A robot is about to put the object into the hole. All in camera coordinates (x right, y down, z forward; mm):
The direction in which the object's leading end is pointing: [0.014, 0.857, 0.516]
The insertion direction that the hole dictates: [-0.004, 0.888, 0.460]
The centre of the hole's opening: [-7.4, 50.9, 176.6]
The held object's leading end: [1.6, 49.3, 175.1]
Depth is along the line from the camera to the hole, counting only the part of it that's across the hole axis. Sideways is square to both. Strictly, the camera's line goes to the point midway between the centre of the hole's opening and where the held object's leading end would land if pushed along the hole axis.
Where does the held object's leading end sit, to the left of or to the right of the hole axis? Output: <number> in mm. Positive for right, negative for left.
8.9
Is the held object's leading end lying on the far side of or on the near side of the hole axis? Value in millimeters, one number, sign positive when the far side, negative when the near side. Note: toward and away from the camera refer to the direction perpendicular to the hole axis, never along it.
-0.8
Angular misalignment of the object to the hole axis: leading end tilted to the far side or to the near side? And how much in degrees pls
far side, 4 degrees
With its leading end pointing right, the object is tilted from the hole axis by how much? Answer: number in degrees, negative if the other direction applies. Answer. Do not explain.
1
